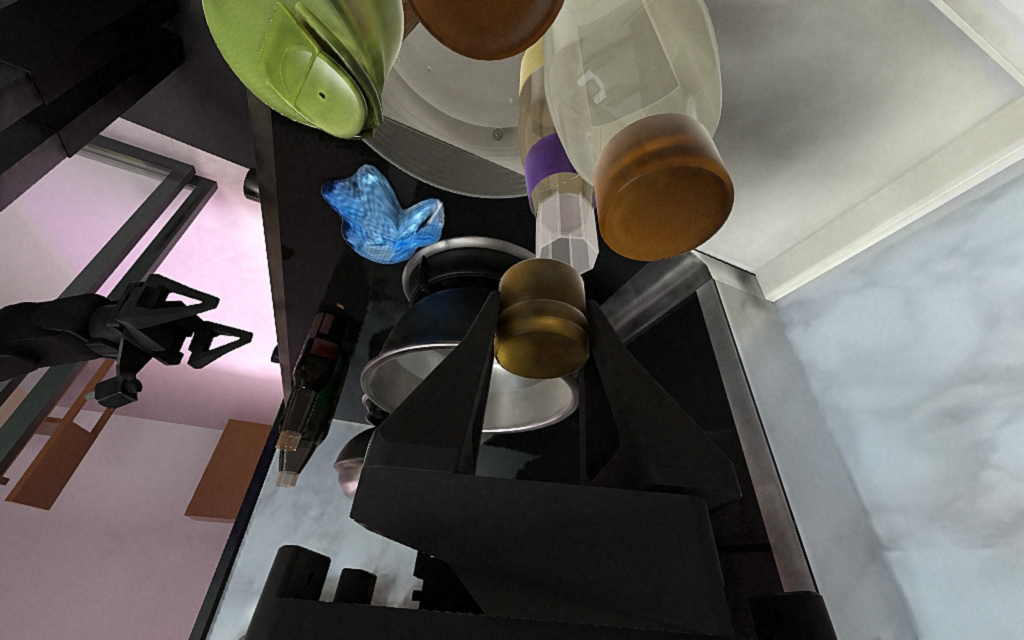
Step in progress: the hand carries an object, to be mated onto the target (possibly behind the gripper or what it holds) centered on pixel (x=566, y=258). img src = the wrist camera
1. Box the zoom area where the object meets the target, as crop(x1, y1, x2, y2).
crop(440, 170, 650, 380)
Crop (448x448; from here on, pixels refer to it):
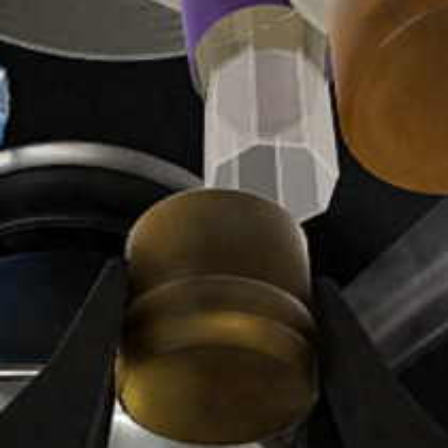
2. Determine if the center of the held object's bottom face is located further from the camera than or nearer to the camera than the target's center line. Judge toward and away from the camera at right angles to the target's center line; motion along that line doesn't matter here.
nearer
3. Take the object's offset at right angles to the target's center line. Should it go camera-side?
No.
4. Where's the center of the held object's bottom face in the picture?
[215, 251]
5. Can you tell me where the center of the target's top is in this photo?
[269, 188]
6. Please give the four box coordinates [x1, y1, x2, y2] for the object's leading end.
[126, 185, 306, 307]
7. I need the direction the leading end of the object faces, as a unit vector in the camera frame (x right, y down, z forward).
[0.05, -0.79, 0.61]
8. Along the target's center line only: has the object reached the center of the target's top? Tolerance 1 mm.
no
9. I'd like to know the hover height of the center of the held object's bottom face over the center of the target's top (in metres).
0.022 m
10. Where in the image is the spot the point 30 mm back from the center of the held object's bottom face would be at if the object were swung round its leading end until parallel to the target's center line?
[216, 390]
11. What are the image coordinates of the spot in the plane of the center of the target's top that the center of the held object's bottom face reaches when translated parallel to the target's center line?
[215, 167]
